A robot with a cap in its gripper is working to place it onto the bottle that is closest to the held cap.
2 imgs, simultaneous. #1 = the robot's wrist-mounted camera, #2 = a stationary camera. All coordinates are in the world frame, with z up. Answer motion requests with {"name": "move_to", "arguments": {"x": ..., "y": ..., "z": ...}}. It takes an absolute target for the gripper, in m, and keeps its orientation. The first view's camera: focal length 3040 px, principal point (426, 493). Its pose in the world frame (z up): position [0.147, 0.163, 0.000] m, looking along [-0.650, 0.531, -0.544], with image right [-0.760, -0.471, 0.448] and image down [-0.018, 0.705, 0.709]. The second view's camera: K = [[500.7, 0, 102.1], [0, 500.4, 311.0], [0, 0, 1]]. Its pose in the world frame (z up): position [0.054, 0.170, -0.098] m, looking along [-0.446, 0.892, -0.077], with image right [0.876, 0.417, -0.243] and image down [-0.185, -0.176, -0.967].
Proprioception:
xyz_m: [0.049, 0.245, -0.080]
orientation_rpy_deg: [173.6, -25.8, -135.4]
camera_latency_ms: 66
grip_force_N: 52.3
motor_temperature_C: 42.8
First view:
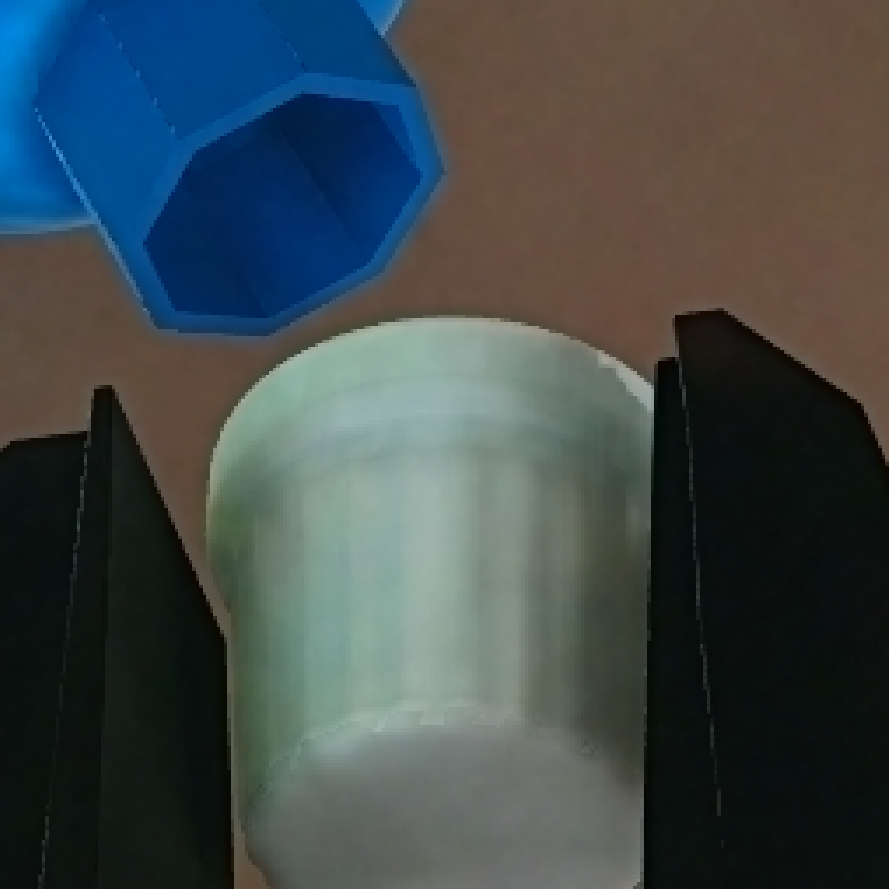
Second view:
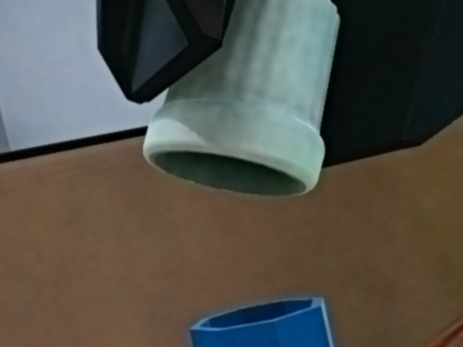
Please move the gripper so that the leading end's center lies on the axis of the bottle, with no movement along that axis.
{"name": "move_to", "arguments": {"x": 0.049, "y": 0.245, "z": -0.080}}
